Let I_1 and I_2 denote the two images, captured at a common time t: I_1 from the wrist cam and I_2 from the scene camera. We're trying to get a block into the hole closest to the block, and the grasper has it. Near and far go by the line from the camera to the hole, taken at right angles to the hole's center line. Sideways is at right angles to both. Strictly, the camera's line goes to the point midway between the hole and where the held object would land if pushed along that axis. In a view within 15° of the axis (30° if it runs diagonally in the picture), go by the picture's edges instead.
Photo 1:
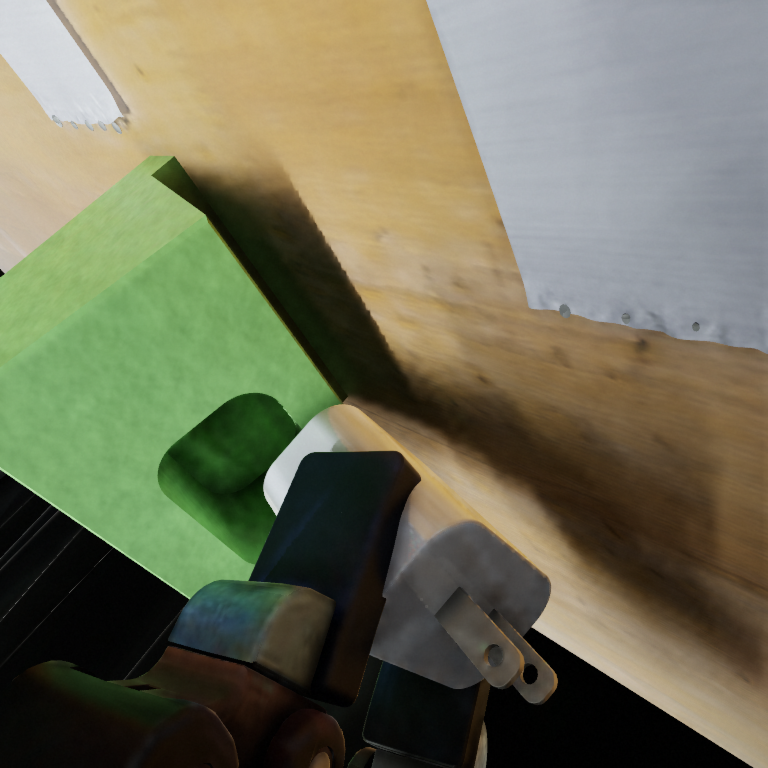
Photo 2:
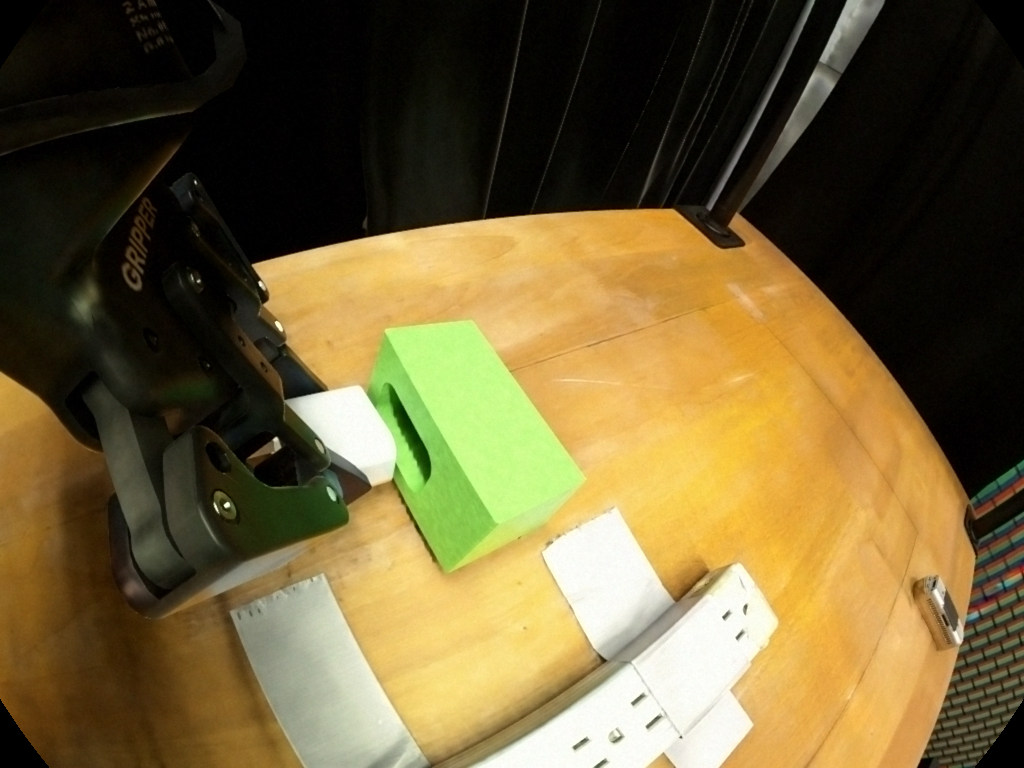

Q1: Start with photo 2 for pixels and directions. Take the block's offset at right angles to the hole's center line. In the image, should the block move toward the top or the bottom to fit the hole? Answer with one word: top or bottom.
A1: bottom
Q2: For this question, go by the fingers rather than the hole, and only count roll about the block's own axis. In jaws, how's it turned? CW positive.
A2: -8°
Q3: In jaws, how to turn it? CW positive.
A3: +8°
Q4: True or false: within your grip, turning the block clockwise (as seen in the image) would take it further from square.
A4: False
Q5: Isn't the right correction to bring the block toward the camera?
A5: Yes
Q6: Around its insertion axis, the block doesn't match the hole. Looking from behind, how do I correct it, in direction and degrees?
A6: Clockwise by 11°
